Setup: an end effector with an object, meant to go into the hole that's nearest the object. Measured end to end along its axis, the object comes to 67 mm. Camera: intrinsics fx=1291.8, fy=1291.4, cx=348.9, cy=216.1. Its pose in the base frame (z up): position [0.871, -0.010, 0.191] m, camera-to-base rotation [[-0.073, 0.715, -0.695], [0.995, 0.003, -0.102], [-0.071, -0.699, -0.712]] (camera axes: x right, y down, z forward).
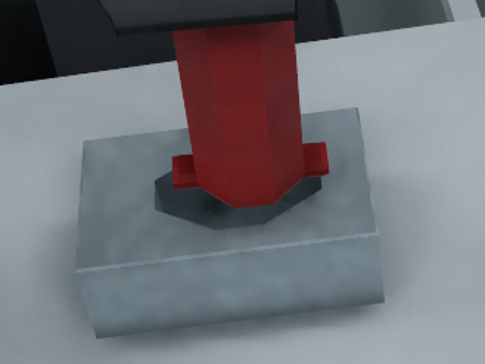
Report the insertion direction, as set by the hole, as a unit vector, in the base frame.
[0.00, 0.00, -1.00]
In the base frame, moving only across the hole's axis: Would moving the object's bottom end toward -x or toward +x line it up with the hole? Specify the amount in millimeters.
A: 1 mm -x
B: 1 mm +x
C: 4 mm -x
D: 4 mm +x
A
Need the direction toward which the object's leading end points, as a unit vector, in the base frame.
[-0.05, -0.05, -1.00]
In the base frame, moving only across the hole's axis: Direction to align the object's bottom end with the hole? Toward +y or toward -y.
-y
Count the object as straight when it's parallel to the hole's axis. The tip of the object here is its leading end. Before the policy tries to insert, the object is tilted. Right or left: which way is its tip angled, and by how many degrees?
Left, 2 degrees
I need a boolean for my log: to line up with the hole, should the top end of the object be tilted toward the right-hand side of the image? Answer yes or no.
no
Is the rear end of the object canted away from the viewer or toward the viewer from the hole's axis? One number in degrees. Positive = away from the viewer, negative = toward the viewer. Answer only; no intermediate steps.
-4
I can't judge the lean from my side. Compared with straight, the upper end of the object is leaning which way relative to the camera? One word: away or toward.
toward
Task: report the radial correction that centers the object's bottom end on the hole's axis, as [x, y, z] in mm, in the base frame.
[-1.2, -3.4, 0.0]
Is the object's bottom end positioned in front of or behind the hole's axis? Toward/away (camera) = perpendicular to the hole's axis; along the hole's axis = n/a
in front
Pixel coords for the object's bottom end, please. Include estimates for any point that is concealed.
(251, 172)
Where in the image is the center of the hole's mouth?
(237, 184)
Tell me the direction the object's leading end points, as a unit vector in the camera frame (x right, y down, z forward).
[0.02, 0.66, 0.75]
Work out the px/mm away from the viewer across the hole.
3.6
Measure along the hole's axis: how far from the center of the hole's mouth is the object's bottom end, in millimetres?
4 mm
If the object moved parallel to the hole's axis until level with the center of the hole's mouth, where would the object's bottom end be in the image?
(254, 189)
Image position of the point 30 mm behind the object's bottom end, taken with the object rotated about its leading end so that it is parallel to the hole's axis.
(229, 47)
